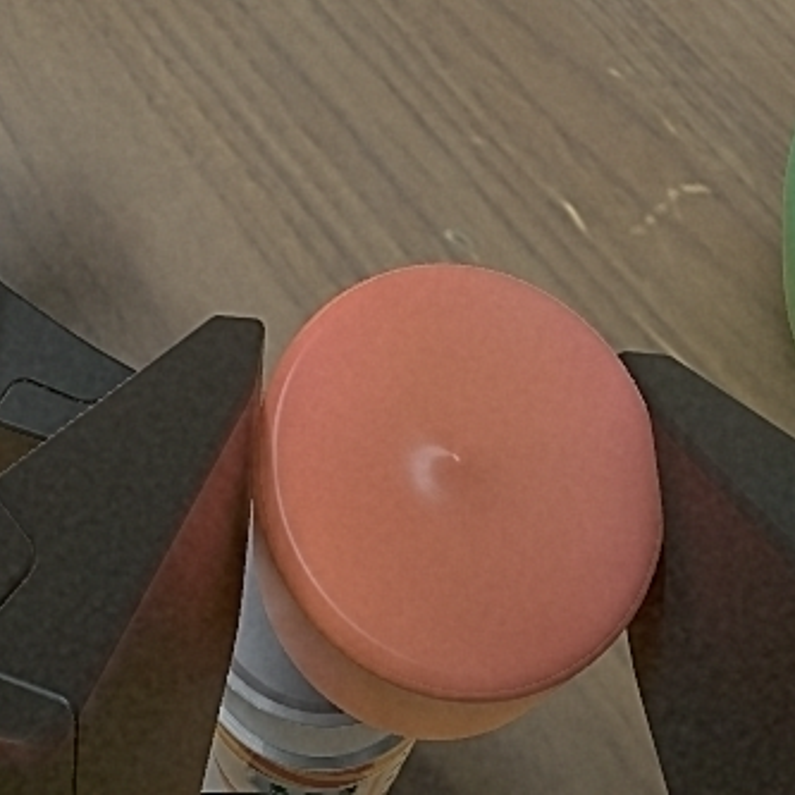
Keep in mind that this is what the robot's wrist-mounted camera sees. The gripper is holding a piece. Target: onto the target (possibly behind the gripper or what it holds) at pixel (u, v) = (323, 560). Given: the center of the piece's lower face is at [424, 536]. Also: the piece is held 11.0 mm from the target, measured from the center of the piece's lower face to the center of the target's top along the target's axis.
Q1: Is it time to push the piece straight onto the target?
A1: No. Swing the piece's upper end 2.7° up in the image, pivoting on its lower end. Move the piece 7.7 mm left and 0.7 mm up in the image. Then slide it straight on.
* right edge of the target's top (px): [466, 560]
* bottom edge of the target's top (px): [327, 729]
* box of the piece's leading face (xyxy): [252, 362, 596, 740]
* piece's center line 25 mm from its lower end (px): [460, 457]
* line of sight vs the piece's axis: 12.2°
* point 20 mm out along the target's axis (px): [330, 495]
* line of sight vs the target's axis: 12.6°
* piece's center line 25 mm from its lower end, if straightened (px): [457, 438]
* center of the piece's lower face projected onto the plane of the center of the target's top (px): [413, 569]
